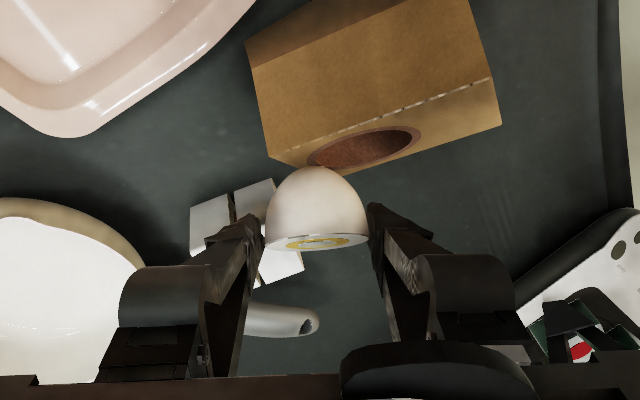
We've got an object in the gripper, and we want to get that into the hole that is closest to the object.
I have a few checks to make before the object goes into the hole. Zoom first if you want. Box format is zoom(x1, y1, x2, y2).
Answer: zoom(150, 0, 540, 390)
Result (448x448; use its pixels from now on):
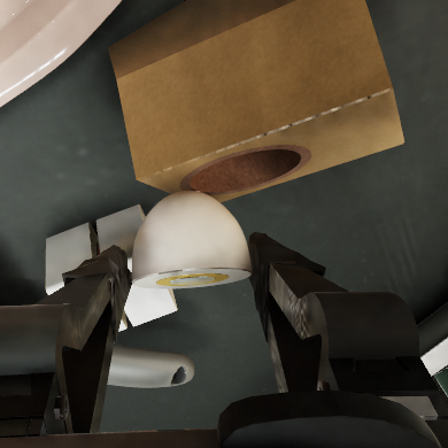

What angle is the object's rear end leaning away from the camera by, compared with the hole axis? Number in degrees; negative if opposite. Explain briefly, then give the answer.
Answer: If it were straight, the object would be seen about 74° from end-on
It's seen about 73° from end-on
Its rear end leans 74 - 73 = 1° towards the camera, so its leading end points away from the camera
Answer: -1

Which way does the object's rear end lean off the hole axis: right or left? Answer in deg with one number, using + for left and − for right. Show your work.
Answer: Leading end at (185, 192)
30 mm back along its center line: (192, 280)
If it were straight, that would be at (204, 279)
The difference has a component of 11.5 px left
At about 3.06 px/mm, that's 11.5 / 3.06 = 3.8 mm
Its rear end leans asin(3.8 / 30) = 7° that way, so its leading end points right
Answer: 7
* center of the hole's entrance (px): (245, 172)
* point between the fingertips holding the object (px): (189, 253)
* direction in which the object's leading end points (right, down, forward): [-0.08, -0.97, 0.23]
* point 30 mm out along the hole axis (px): (266, 257)
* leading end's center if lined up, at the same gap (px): (247, 180)
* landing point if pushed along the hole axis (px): (183, 185)
